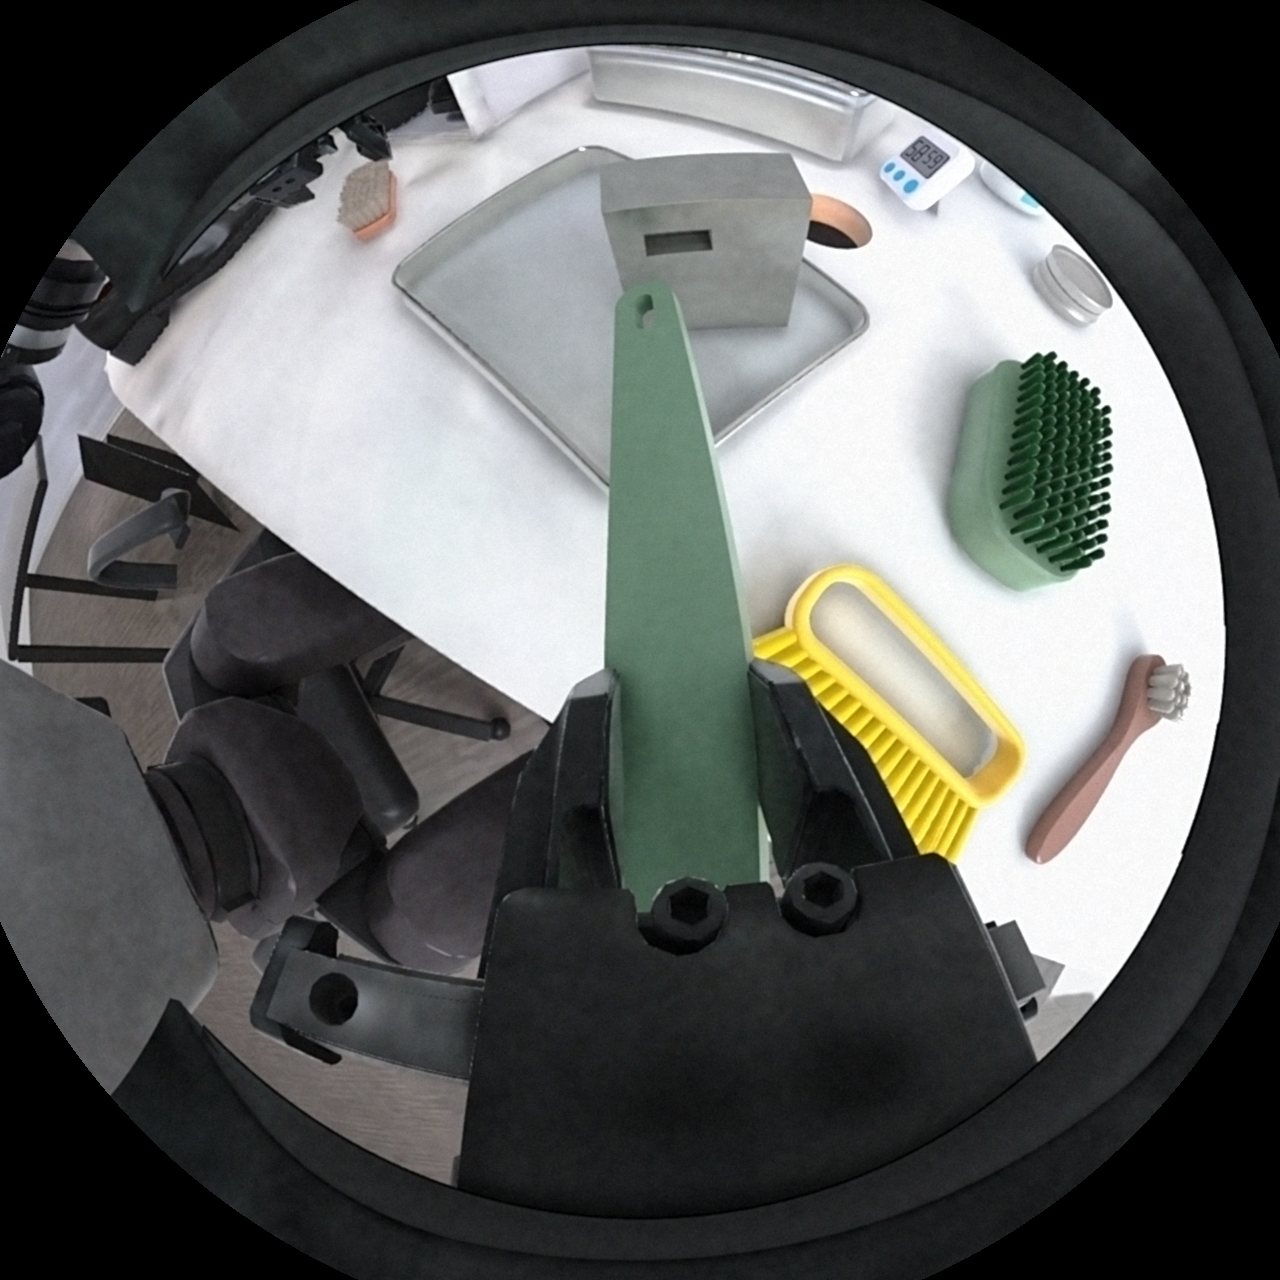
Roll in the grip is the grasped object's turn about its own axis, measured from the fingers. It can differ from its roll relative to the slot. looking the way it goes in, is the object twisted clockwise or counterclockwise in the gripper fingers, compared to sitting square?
counterclockwise

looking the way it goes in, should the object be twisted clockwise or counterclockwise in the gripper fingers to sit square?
clockwise

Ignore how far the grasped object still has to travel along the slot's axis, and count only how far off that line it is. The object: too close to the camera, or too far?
Too far

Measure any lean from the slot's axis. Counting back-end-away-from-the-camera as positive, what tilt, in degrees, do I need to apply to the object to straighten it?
13 degrees

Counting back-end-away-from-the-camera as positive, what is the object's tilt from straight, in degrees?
-13 degrees

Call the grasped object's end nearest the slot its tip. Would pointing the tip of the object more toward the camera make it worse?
No

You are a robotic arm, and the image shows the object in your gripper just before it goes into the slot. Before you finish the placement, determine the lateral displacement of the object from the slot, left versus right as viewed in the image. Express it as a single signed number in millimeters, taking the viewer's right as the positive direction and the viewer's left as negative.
-14 mm

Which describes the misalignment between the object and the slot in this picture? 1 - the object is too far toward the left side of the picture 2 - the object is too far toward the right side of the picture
1

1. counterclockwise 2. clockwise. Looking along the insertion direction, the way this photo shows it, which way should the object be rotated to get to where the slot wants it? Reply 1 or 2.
2

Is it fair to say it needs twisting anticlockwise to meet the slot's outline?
No

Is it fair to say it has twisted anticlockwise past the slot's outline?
Yes
